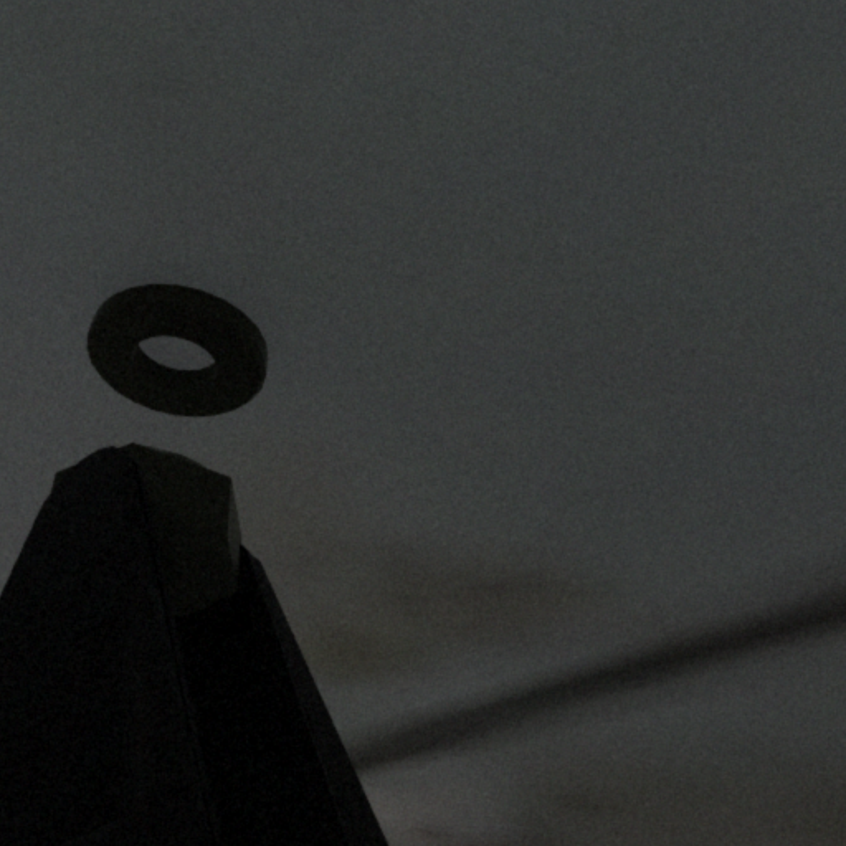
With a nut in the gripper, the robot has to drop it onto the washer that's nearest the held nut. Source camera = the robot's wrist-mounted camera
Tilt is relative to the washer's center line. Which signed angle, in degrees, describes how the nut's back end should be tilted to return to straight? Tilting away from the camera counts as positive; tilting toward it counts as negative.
+4.2°

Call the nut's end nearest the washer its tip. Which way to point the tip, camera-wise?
Toward the camera.

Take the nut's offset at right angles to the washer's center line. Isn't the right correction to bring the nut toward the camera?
No

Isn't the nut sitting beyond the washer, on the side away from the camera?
No

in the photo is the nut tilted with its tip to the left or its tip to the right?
left

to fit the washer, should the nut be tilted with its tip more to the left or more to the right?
right

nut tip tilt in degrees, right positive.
-3.3
